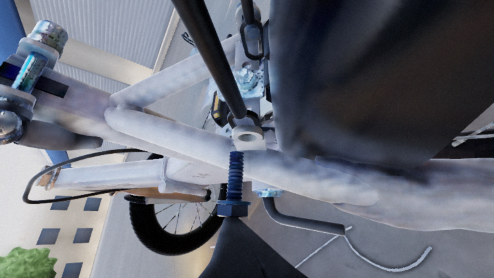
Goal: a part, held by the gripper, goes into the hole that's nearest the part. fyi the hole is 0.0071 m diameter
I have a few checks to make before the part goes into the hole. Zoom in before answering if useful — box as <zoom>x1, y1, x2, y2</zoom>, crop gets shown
<zoom>150, 100, 290, 240</zoom>
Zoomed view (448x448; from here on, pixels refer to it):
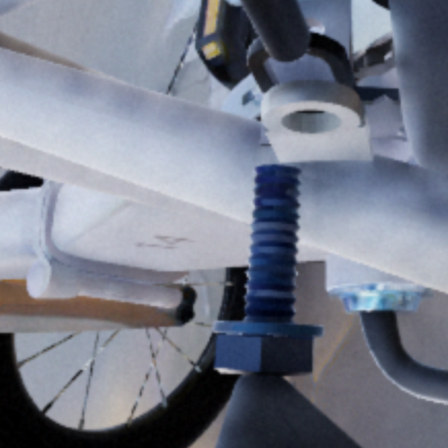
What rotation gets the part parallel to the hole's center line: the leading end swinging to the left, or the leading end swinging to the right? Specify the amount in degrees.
1 degree left
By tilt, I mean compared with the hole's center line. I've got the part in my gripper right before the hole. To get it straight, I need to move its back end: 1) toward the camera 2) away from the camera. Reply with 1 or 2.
1
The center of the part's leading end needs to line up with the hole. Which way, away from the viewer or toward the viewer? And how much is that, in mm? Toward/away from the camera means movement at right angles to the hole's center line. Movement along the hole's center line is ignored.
0.1 mm toward
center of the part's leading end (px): x=278, y=171
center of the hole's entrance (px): x=311, y=122
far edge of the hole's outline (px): x=310, y=133
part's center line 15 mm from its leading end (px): x=270, y=304
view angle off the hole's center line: 66 degrees
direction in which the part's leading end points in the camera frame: [0.04, -0.95, 0.32]
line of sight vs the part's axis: 75 degrees
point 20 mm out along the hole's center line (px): x=307, y=291
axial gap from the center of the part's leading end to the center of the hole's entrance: 6.3 mm
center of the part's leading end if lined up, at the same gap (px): x=310, y=171
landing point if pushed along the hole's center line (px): x=280, y=121
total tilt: 5 degrees
